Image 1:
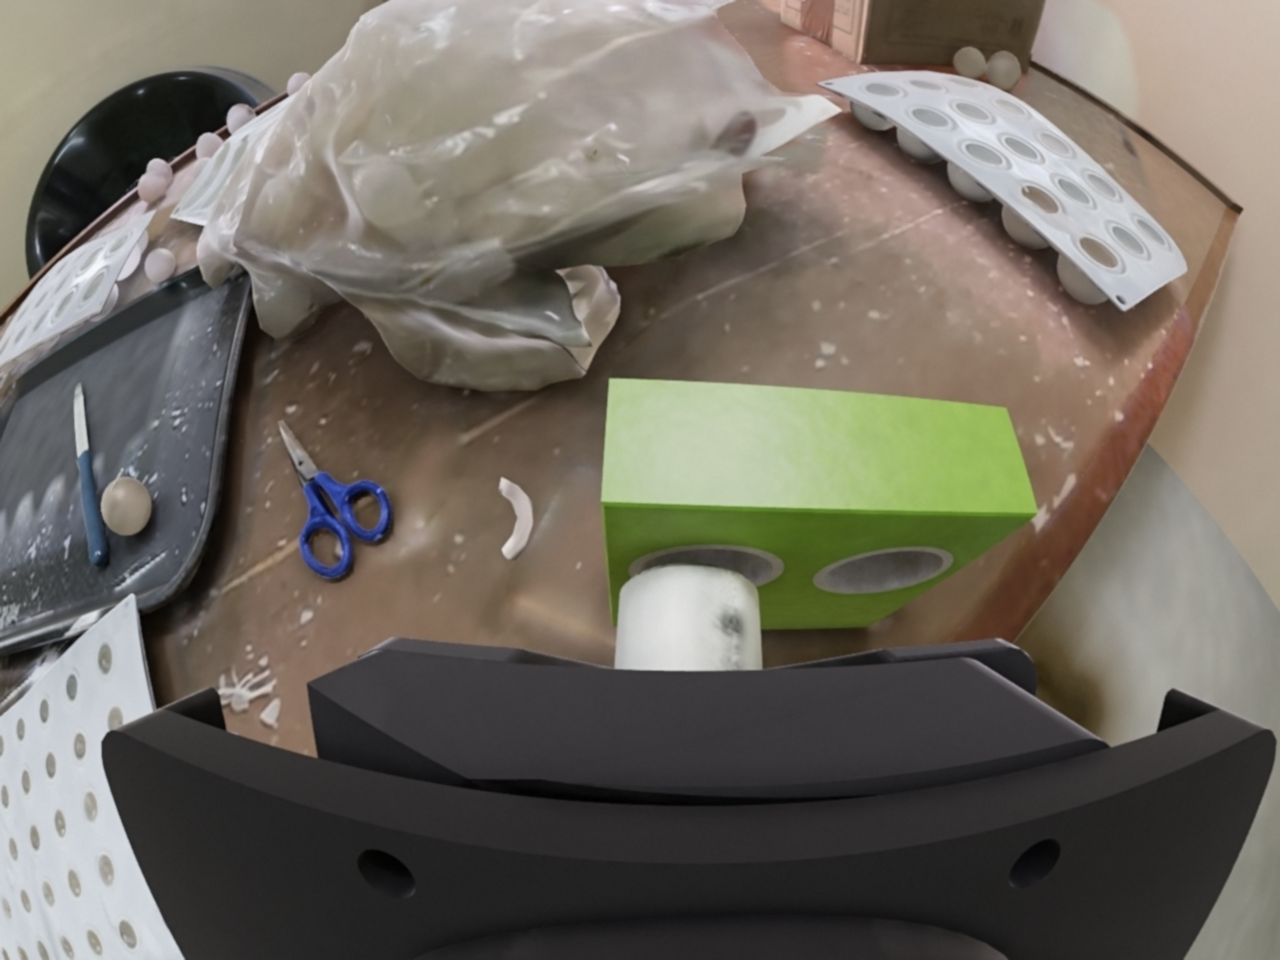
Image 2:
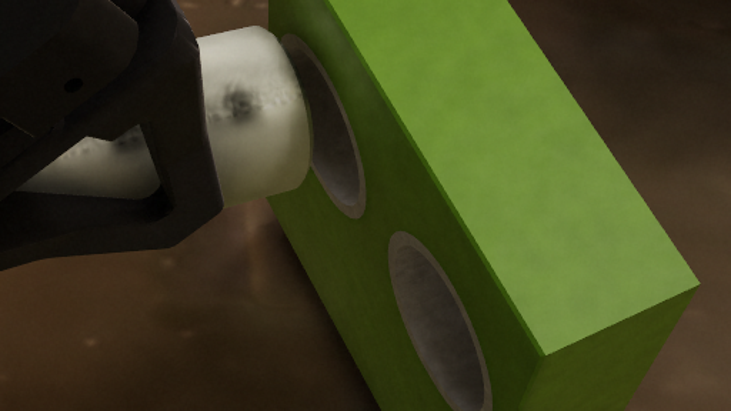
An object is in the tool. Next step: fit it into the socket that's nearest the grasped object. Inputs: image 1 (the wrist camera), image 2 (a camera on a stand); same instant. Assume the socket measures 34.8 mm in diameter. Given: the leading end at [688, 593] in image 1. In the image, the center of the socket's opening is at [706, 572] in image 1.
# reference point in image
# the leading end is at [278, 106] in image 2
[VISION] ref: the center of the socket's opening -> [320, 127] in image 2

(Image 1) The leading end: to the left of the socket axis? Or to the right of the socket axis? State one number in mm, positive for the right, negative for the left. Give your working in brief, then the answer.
Leading end at [688, 593], socket at [706, 572]
Gap along the axis ≈ 7.2 mm
Pushed straight in, it lands at [688, 565]
Its miss has a component of 17.5 px to the left
Scale that way ≈ 3.9 px/mm
Offset = 17.5 / 3.9 = 4.5 mm
Answer: -4.5

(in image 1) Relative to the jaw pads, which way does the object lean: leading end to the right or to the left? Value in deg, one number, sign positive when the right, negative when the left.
0

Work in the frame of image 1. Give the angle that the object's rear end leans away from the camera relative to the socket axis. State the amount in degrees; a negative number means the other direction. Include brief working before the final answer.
If it were straight, the object would be seen about 74° from end-on
It's seen about 64° from end-on
Its rear end leans 74 - 64 = 10° nearer to the camera, so its leading end points further from the camera
Answer: -10

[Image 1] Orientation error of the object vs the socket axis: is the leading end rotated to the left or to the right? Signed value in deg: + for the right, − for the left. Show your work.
Leading end at [688, 593]
10 mm back along its center line: [688, 630]
If it were straight, that would be at [689, 632]
The difference has a component of 0.2 px to the left
At about 4.17 px/mm, that's 0.2 / 4.17 = 0.0 mm
Its rear end leans asin(0.0 / 10) = 0° that way
Answer: 0

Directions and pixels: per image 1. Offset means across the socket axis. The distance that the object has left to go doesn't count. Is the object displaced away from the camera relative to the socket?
No

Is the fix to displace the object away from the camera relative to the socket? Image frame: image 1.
Yes
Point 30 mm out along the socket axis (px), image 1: [707, 687]
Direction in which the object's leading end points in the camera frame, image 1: [0.05, -0.79, 0.61]
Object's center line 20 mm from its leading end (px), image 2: [187, 129]
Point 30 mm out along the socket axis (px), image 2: [186, 179]
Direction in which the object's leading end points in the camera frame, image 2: [0.87, -0.25, 0.42]
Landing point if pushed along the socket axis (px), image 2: [310, 94]
